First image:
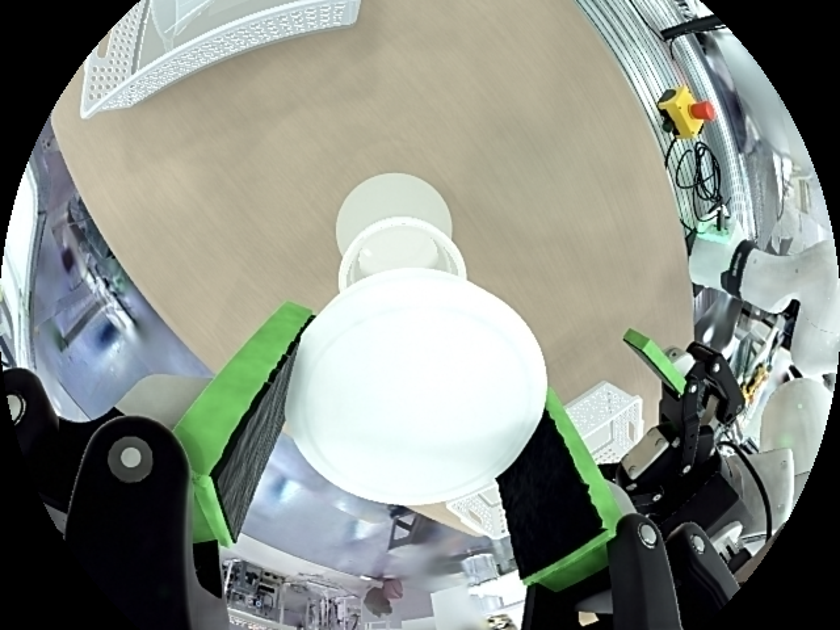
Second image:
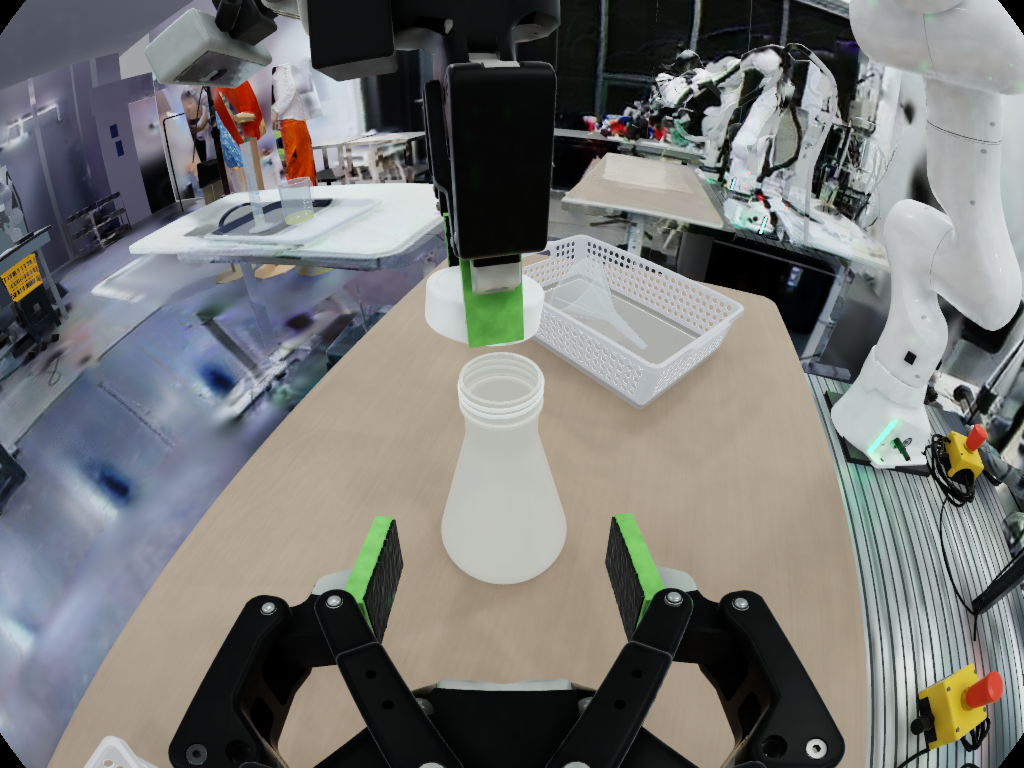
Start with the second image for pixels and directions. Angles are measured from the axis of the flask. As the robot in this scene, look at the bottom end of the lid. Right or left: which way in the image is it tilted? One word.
left
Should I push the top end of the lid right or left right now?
Left
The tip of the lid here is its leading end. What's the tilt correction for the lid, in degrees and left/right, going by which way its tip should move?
8° right
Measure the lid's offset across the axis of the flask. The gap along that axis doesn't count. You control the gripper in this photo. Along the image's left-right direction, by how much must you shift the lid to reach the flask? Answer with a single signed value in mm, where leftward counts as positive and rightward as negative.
-8.7 mm
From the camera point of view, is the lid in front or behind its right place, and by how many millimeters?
In front, 5.7 mm
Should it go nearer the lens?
No
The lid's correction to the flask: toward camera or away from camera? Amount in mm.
Away from camera, 5.7 mm.
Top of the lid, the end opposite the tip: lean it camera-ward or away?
Camera-ward
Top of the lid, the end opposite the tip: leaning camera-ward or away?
Away
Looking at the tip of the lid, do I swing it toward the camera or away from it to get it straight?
Away
